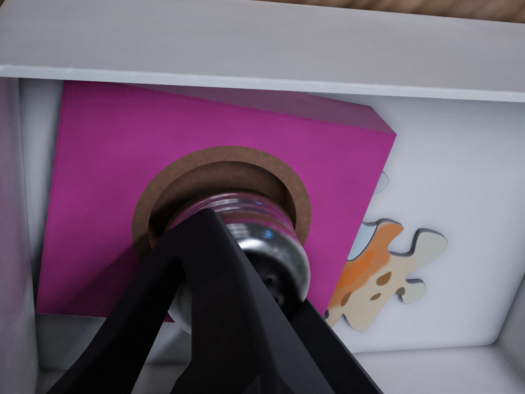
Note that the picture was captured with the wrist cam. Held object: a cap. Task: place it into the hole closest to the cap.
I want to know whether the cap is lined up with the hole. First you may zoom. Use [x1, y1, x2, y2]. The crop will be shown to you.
[110, 50, 360, 300]
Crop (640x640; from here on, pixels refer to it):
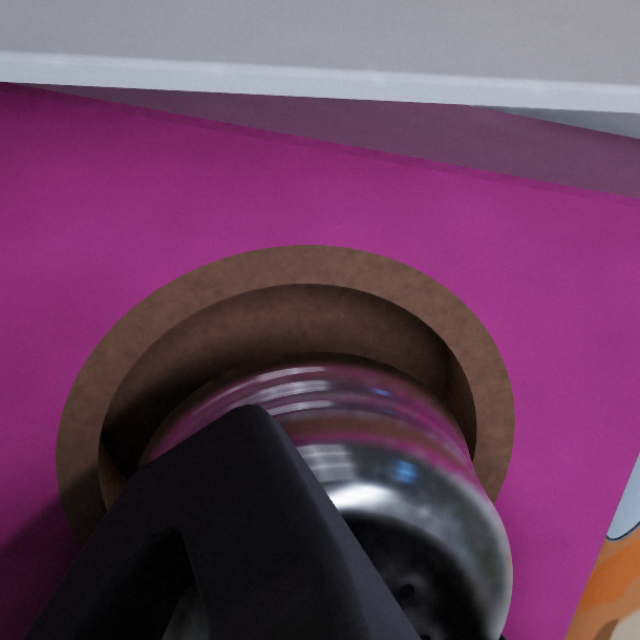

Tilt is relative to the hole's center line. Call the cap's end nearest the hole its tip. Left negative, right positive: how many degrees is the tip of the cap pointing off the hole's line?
2°

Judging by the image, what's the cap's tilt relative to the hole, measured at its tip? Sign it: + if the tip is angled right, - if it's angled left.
2°

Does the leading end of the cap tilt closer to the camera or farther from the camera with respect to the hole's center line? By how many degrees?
closer, 1°

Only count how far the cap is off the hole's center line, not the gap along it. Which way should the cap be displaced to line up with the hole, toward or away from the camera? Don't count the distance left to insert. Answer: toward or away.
toward

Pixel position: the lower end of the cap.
(304, 497)

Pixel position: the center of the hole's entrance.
(291, 454)

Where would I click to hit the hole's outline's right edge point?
(474, 403)

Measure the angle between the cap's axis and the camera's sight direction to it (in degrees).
37°

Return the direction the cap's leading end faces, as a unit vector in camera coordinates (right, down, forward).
[-0.17, -0.52, 0.83]

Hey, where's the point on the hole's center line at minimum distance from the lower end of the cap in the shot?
(294, 462)

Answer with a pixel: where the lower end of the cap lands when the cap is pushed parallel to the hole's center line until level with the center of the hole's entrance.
(302, 488)
